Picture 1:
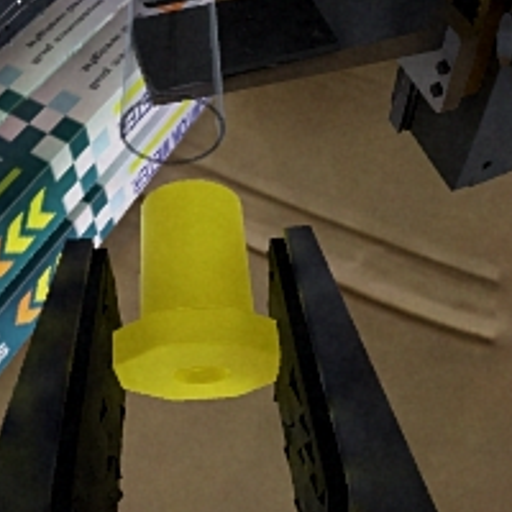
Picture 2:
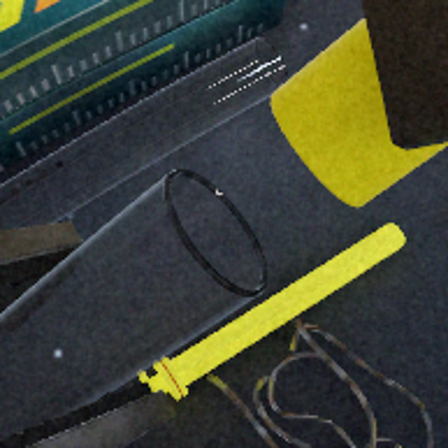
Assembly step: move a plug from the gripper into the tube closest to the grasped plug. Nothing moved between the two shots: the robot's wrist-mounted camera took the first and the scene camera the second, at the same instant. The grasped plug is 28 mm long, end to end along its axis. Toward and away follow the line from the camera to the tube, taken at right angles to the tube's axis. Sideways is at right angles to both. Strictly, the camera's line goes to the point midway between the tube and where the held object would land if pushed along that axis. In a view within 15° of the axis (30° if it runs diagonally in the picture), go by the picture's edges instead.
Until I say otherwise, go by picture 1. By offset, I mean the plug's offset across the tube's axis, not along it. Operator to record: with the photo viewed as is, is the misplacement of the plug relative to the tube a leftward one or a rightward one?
Rightward

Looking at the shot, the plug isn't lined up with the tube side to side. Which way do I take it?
Left
